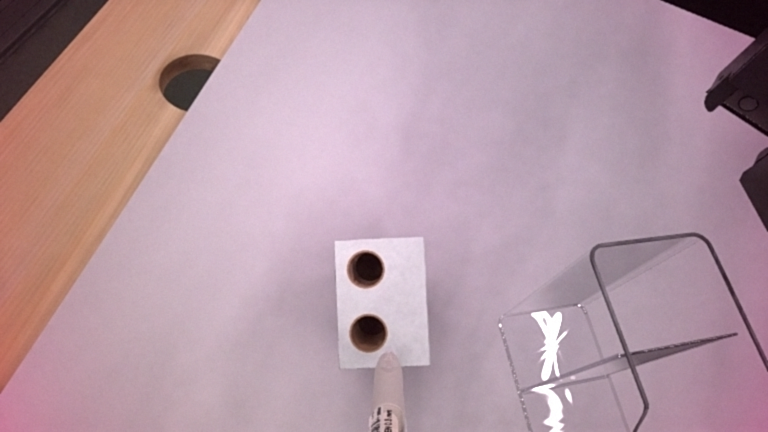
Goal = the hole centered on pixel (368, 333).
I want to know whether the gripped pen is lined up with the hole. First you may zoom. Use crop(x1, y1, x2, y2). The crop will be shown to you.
crop(330, 280, 460, 410)
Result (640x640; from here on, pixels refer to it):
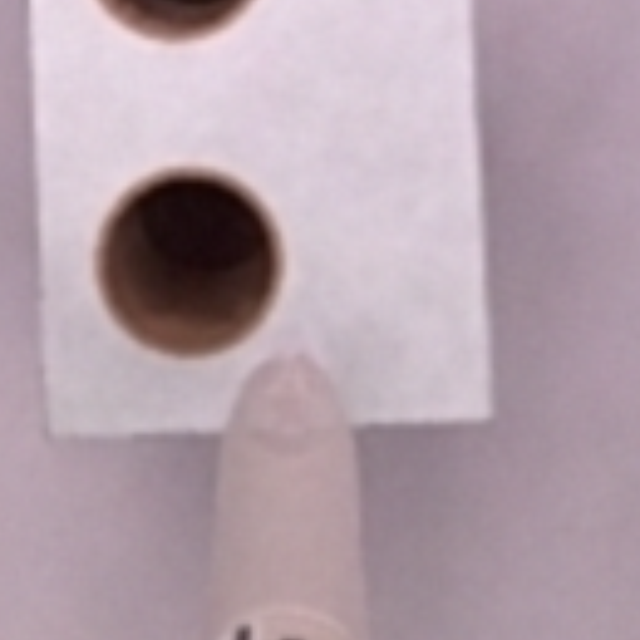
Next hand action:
Tilt the gripped pen's back end 10° toward the top of the picture, pivoting on its leading end. Move the gripped pen 8.4 mm to the left and 5.7 mm toward the top of the picture. Then slide it straight in.
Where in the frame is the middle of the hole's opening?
(189, 261)
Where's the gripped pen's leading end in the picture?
(289, 347)
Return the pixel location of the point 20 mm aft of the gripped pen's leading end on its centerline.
(288, 447)
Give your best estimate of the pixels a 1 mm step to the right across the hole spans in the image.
12.1
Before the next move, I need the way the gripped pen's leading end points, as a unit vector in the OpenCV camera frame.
[0.01, -0.11, 0.99]
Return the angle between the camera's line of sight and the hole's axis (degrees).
9
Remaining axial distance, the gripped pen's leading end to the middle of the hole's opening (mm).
Can't tell exactly when looking along the axis: roughly 0 to 18 mm. A look from the side would help.
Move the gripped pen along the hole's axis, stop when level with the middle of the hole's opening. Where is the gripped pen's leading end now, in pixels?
(290, 332)
